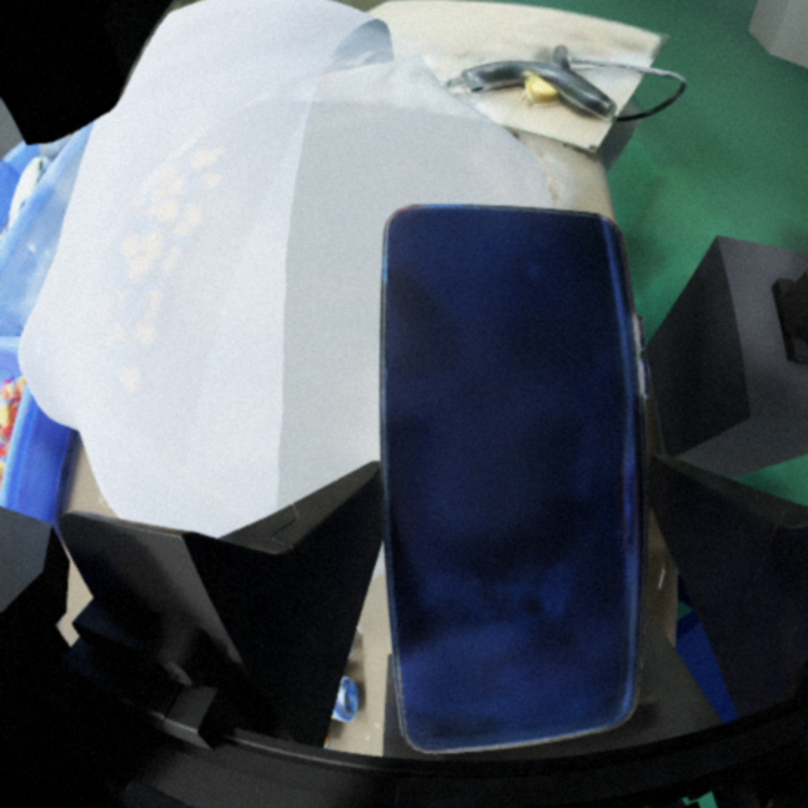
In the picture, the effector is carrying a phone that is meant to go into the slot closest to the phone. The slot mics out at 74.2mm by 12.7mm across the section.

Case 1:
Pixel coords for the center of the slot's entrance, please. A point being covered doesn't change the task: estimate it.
[554, 740]
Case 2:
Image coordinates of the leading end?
[523, 740]
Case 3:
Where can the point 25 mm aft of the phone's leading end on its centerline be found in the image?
[523, 675]
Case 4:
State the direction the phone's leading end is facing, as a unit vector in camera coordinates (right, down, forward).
[0.03, 0.99, -0.11]
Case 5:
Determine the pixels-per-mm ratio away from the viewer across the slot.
2.5
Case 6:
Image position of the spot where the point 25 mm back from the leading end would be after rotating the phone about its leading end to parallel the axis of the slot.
[515, 698]
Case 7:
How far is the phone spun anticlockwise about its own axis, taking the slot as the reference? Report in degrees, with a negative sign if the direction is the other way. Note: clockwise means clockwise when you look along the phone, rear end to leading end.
1
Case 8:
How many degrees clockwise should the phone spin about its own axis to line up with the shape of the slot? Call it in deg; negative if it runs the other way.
1
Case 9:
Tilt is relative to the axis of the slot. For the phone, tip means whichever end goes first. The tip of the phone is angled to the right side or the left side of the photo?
It is angled to the left side.
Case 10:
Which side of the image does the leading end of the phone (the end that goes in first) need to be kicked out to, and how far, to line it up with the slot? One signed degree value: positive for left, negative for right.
-6°
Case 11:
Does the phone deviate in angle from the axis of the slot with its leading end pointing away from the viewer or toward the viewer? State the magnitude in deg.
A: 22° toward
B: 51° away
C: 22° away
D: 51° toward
A
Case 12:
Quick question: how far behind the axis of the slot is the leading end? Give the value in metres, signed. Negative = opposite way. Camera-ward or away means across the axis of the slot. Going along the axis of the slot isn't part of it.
-0.0022
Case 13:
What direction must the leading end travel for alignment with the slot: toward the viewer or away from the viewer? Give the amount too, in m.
0.0022 m away
